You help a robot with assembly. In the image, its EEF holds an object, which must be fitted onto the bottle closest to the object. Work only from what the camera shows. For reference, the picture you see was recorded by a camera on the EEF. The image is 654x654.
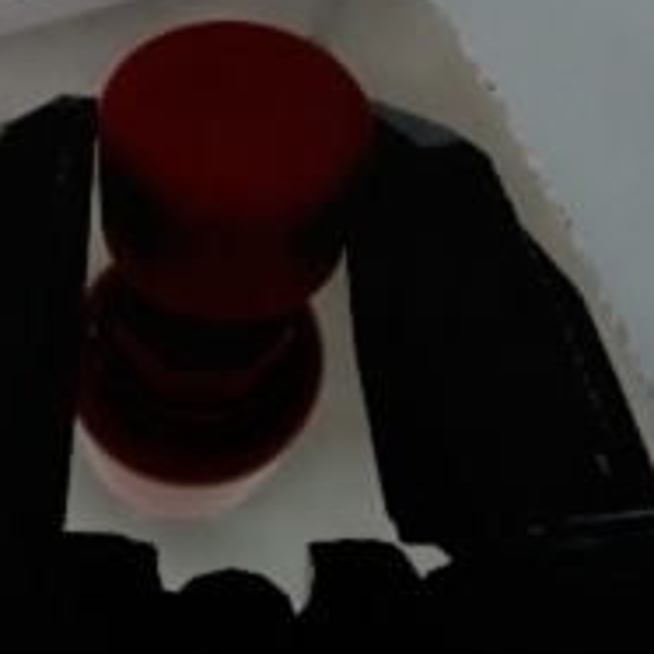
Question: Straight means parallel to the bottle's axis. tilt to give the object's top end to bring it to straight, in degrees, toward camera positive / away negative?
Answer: +12°

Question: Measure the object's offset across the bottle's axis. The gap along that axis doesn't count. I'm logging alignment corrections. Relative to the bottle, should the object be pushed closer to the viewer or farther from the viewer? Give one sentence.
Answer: It should be pushed closer to the viewer.

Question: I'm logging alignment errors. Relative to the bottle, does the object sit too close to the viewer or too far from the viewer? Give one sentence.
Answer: It sits too far from the viewer.
